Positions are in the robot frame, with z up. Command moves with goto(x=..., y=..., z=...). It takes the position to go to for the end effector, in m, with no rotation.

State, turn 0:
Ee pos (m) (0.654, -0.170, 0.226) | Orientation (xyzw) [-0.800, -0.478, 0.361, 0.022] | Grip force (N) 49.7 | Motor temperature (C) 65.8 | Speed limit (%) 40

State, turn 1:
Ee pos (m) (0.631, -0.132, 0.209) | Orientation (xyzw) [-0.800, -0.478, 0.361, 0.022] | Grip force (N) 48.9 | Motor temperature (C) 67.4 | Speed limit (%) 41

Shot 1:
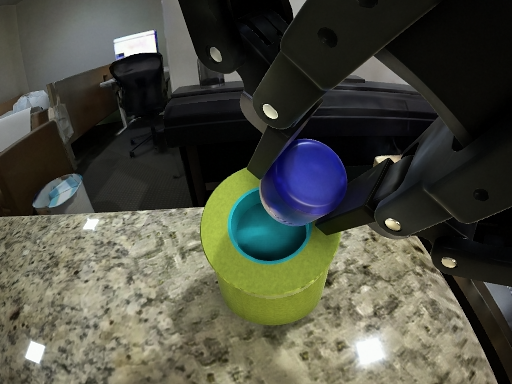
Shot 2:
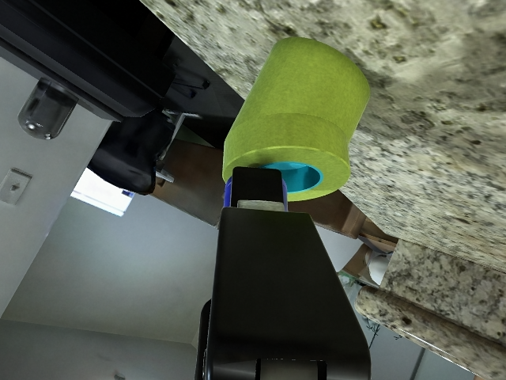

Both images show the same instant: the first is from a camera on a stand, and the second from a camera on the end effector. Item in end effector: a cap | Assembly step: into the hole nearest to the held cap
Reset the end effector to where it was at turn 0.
goto(x=0.654, y=-0.170, z=0.226)
